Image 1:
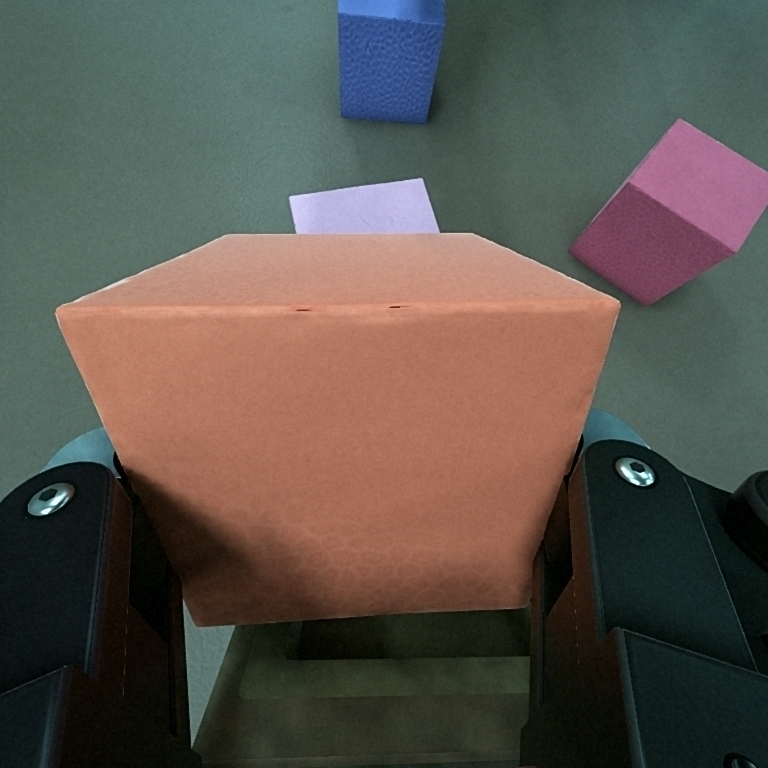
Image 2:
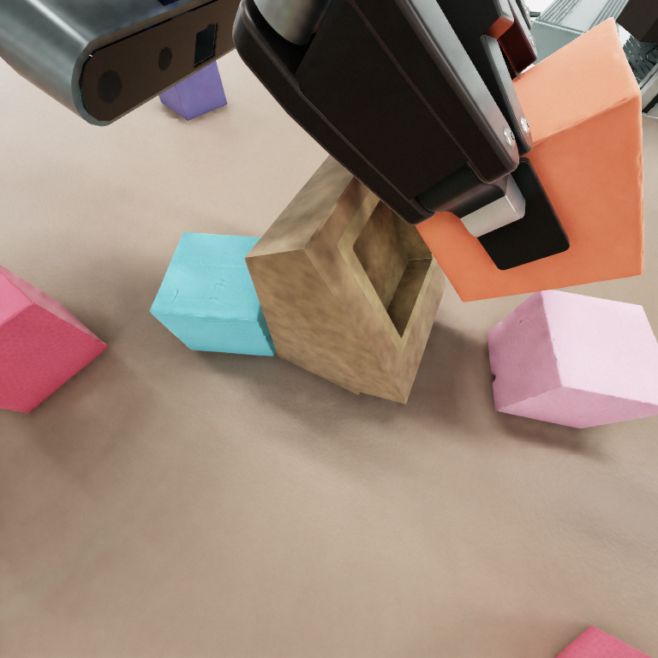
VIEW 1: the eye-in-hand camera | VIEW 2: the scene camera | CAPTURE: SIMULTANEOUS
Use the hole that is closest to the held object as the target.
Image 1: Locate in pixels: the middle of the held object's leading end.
[363, 498]
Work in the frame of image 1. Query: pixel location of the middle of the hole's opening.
[423, 546]
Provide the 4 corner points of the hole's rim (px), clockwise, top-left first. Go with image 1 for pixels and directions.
[319, 483], [497, 486], [601, 655], [284, 660]
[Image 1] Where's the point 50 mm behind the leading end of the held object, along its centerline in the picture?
[356, 309]
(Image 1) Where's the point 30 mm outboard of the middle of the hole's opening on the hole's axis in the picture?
[432, 452]
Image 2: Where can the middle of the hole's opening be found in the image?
[402, 254]
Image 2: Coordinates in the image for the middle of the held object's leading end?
[447, 218]
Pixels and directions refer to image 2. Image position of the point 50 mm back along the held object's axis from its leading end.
[587, 164]
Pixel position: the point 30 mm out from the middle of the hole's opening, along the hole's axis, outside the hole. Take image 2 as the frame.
[465, 248]
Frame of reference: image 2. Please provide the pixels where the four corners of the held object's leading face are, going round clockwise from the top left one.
[433, 129], [476, 227], [460, 306], [401, 205]
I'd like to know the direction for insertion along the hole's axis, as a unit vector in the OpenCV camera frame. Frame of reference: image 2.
[-0.77, -0.08, 0.63]
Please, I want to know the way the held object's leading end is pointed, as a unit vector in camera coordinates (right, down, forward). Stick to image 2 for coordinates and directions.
[-0.68, 0.09, 0.72]
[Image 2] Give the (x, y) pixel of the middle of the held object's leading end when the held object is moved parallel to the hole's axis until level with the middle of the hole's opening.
[410, 225]
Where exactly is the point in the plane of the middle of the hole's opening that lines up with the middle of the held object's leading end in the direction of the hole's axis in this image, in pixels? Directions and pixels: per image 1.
[361, 558]
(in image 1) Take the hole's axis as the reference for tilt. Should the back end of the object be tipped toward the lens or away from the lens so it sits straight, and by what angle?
Away from the lens, 12°
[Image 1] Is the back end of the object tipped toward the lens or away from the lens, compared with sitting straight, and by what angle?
Toward the lens, 12°
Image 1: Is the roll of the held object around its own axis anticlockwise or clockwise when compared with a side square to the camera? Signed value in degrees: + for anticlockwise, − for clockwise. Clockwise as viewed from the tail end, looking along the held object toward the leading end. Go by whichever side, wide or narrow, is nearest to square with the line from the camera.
-1
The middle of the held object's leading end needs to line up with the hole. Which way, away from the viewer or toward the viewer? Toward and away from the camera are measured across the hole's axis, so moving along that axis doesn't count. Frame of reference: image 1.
Away
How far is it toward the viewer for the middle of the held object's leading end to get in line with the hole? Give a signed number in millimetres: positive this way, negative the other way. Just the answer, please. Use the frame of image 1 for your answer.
-7
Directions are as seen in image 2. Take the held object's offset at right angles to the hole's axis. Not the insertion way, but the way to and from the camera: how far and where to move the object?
12 mm closer to the camera
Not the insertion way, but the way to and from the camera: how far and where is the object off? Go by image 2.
12 mm too far from the camera
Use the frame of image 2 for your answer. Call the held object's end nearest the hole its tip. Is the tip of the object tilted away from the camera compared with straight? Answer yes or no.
yes
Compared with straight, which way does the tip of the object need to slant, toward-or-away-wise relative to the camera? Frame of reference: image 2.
Toward the camera
